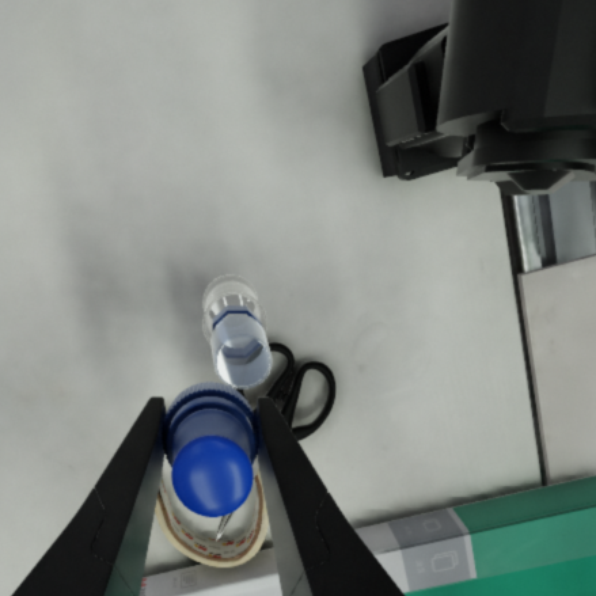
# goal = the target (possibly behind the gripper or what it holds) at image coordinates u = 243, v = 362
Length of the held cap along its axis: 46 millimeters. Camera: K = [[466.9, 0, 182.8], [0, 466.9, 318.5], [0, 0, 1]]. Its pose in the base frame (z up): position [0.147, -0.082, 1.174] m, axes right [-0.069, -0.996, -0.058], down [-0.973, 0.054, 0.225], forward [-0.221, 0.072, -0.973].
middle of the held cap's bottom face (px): [210, 426]
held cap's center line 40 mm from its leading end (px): [211, 470]
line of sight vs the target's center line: 19°
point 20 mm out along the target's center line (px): [247, 383]
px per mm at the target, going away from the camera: 2.7
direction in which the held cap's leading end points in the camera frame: [0.05, -0.01, 1.00]
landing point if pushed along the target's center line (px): [210, 395]
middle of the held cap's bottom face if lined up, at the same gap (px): [248, 389]

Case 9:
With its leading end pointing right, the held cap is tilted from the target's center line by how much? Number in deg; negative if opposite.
-2

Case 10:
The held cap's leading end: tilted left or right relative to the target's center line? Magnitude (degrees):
left, 2°

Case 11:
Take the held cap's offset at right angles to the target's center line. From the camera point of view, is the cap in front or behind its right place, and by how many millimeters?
Behind, 11 mm

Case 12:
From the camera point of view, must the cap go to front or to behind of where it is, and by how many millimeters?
To front, 11 mm

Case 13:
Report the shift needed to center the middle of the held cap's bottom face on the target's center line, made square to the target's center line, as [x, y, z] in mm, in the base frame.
[11.8, -12.2, 0.0]

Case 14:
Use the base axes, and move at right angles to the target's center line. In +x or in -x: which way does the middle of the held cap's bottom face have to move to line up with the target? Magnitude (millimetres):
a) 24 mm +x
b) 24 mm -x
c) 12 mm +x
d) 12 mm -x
c

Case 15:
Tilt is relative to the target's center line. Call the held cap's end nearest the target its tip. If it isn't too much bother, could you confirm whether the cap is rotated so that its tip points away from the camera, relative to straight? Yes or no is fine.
Yes

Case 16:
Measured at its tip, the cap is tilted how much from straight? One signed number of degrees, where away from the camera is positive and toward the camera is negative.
+12°
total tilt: 12°
